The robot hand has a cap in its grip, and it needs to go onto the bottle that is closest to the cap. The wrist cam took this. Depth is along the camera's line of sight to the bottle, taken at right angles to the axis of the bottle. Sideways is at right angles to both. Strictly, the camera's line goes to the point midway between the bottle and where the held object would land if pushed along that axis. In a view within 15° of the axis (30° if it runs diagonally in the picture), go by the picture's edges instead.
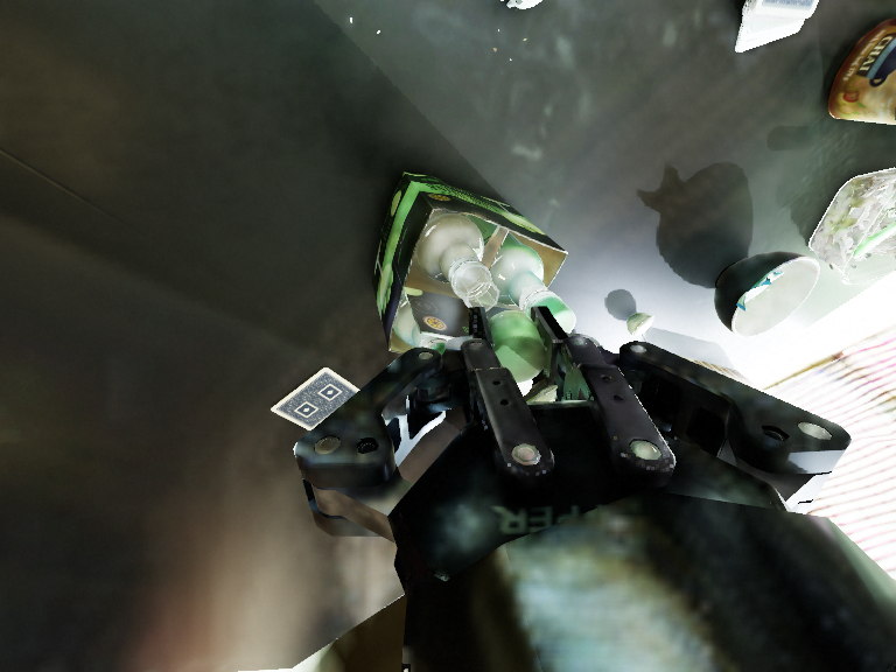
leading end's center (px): (508, 333)
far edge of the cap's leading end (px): (520, 352)
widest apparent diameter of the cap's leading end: 53 px
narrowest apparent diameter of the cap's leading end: 44 px
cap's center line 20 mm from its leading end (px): (516, 357)
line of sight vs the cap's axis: 32 deg
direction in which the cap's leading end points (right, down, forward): [-0.01, -0.52, 0.86]
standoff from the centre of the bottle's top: 37.8 mm
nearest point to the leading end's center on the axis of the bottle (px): (509, 337)
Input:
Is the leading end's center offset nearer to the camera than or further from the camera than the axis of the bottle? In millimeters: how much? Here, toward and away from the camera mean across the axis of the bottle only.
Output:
nearer, 2.5 mm
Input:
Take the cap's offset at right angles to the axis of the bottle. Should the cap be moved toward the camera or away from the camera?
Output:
away from the camera
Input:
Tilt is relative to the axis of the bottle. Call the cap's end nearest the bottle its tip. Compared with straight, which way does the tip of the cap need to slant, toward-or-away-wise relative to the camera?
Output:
Toward the camera
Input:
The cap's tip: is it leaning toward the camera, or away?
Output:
away
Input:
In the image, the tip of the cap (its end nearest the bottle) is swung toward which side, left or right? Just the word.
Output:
right
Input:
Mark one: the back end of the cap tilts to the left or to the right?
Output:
left
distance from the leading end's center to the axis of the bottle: 2.6 mm
